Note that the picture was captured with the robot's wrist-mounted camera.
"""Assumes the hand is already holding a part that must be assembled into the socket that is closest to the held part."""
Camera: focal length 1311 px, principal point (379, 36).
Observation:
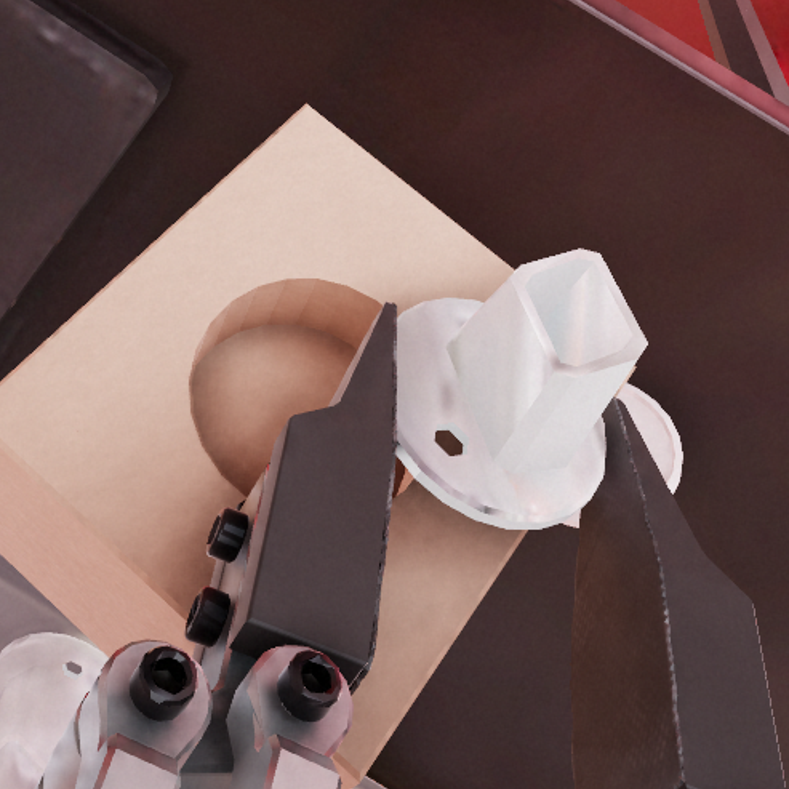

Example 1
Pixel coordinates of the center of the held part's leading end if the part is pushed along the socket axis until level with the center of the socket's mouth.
(467, 434)
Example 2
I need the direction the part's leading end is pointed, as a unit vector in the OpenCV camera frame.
[-0.40, 0.72, 0.57]
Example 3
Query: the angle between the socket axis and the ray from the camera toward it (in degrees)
27°
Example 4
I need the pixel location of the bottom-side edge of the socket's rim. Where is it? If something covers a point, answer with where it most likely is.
(311, 521)
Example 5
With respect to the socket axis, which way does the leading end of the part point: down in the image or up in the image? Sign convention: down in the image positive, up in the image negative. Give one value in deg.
+12
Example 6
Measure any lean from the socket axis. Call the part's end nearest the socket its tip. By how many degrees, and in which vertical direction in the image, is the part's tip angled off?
12° down
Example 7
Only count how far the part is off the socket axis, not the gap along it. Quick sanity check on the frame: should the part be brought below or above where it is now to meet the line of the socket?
Above
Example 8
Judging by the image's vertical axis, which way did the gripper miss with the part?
Down
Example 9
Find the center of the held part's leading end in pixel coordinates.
(486, 412)
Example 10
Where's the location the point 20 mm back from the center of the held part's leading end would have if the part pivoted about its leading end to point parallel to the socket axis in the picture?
(540, 347)
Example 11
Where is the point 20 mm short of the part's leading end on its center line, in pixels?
(557, 321)
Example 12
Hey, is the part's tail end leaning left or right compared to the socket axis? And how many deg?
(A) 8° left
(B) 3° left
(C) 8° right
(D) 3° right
C
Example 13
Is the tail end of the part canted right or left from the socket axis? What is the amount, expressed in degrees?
right, 8°
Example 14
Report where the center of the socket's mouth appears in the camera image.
(315, 392)
